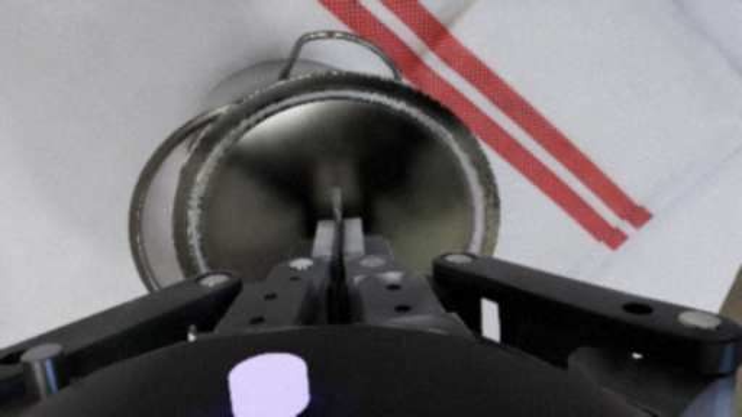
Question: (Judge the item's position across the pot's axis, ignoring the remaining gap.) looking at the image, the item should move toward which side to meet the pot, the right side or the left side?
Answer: the left side

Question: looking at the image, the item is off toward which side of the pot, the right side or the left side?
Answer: the right side

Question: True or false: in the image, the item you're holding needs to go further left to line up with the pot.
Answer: True

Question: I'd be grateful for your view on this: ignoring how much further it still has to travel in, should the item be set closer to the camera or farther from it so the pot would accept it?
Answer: farther

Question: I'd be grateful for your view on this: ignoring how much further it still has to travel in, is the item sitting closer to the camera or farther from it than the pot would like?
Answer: closer
